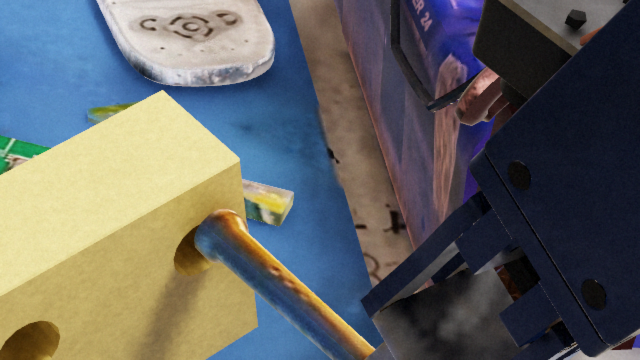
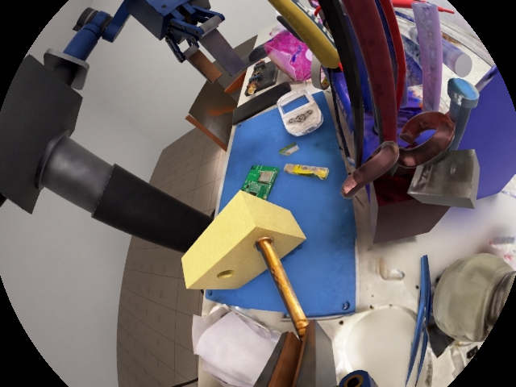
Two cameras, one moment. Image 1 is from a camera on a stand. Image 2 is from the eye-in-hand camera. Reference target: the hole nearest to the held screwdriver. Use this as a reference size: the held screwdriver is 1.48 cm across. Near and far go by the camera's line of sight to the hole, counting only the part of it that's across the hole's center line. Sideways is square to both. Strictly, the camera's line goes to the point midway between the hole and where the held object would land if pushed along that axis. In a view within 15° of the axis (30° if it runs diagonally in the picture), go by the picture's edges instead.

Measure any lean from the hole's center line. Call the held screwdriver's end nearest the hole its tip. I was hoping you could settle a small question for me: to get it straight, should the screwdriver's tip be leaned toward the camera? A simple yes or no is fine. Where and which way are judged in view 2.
Yes

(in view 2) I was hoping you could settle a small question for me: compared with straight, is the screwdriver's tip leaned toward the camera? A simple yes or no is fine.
No

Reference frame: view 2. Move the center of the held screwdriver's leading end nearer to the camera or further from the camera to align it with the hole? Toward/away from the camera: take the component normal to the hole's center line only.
Further

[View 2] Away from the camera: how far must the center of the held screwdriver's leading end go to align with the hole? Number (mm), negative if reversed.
7.0

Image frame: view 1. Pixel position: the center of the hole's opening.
(201, 247)

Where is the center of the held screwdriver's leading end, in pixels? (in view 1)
(213, 228)

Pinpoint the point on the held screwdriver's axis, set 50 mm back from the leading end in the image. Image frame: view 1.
(325, 329)

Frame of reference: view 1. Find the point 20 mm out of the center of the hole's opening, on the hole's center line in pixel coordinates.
(243, 288)

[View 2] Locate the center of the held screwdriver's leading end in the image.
(263, 240)

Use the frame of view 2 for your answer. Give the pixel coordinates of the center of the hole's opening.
(264, 243)

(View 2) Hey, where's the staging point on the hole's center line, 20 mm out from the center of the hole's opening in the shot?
(273, 264)

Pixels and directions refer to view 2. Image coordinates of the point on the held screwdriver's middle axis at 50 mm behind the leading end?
(288, 297)

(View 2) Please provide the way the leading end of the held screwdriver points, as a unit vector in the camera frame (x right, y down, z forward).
[-0.33, -0.65, 0.68]

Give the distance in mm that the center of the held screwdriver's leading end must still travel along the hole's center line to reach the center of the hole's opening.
0.7 mm

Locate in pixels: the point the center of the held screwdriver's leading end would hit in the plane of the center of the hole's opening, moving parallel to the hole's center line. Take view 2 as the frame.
(262, 239)

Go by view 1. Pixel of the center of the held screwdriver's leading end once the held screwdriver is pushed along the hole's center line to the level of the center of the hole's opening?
(211, 227)

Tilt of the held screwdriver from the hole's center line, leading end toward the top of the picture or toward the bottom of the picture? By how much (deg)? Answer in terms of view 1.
Down, 1 deg

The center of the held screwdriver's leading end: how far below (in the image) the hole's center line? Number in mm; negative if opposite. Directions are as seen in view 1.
-6.2

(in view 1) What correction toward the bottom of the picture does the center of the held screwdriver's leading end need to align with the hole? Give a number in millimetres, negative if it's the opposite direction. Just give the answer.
6.2
